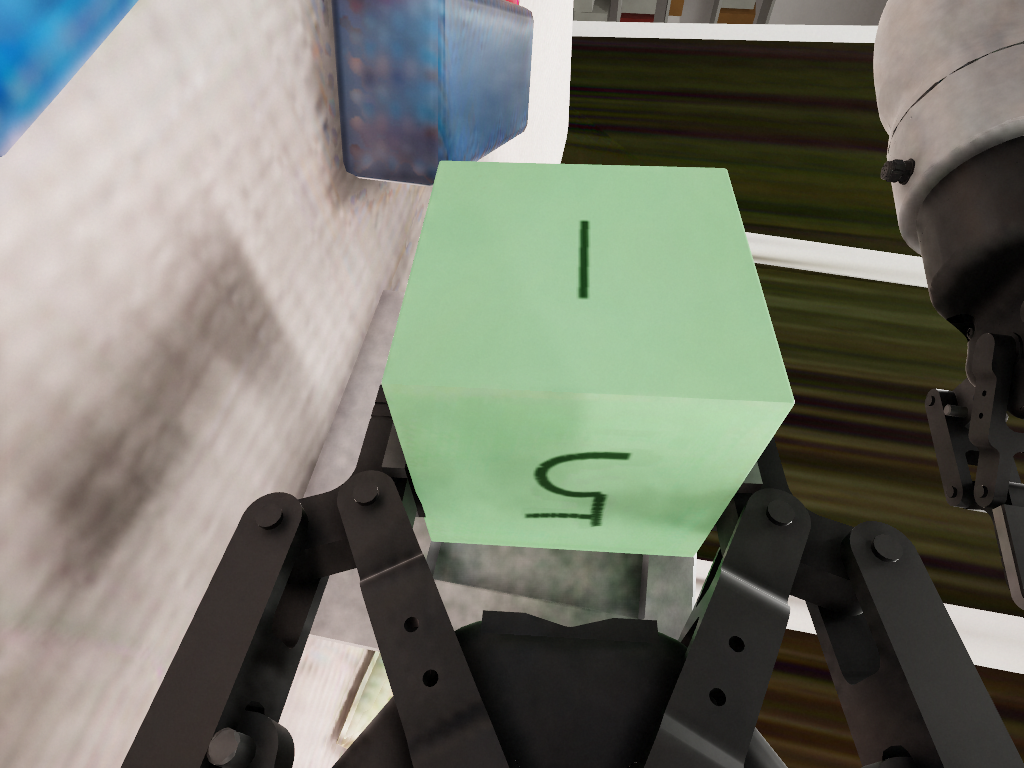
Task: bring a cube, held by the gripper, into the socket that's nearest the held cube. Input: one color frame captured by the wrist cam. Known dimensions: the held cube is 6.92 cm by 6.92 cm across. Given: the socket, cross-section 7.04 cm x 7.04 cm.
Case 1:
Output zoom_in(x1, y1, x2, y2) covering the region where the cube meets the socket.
zoom_in(290, 158, 900, 768)
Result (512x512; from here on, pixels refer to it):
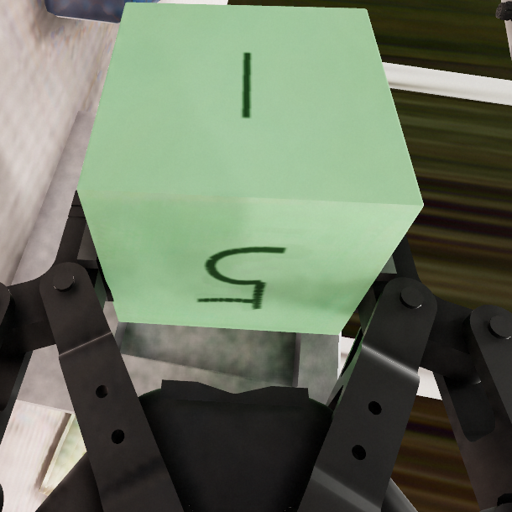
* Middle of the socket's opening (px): (216, 279)
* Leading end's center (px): (228, 235)
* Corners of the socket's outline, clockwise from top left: (151, 193), (309, 215), (297, 387), (110, 351)
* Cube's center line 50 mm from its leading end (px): (239, 138)
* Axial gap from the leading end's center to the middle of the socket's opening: 30.1 mm
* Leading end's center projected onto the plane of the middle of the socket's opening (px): (227, 266)
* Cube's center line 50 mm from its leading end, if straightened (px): (233, 157)
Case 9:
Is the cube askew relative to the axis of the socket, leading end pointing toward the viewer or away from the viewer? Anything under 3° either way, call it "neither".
Toward
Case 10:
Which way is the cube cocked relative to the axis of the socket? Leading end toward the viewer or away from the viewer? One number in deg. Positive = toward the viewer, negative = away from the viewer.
8
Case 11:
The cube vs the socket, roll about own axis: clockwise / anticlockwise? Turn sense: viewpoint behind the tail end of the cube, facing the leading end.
Anticlockwise
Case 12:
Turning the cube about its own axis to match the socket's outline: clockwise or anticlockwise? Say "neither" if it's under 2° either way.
Clockwise
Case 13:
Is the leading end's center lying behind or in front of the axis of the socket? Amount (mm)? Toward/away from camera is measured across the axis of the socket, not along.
Behind, 5.9 mm
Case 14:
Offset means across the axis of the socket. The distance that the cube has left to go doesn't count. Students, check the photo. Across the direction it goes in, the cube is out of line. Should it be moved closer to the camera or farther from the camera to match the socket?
Closer
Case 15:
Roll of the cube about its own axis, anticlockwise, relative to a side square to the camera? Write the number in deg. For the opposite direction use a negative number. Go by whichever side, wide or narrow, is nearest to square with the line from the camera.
5
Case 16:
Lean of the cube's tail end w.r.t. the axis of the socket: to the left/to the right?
Right
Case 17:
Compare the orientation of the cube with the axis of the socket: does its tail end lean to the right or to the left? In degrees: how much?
Right, 2°
